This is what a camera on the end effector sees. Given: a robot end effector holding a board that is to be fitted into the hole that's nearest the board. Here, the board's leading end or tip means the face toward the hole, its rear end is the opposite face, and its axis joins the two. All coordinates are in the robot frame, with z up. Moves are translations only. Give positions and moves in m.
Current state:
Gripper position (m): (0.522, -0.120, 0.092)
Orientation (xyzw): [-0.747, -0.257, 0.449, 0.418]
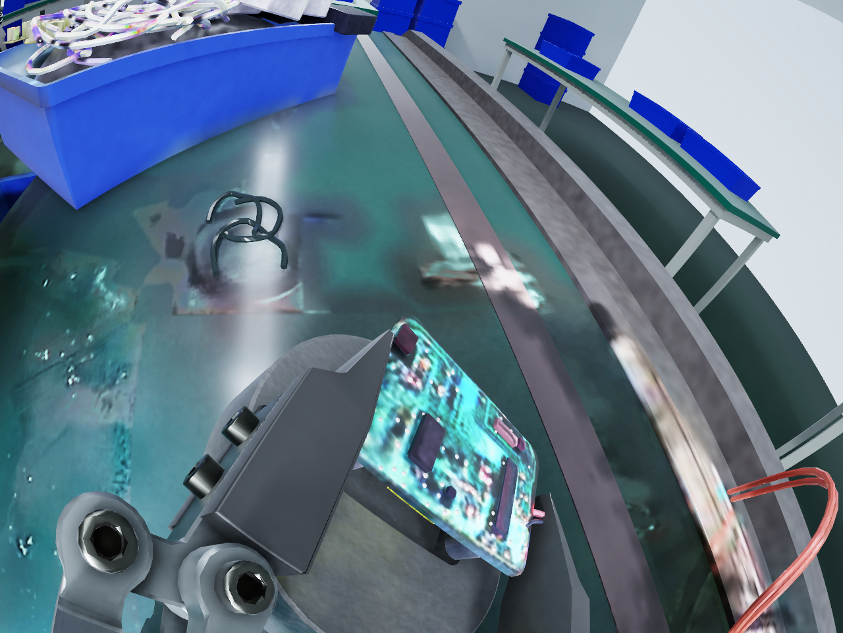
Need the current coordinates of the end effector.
(0.522, -0.120, 0.092)

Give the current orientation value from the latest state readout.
[-0.747, -0.257, 0.449, 0.418]

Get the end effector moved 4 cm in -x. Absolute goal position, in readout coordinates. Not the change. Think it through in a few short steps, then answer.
Now at (0.522, -0.120, 0.092)
Move by (-0.040, 0.000, 0.000)
x: 0.522 - 0.040 = 0.482
y: -0.120 + 0.000 = -0.120
z: 0.092 + 0.000 = 0.092
Final answer: (0.482, -0.120, 0.092)
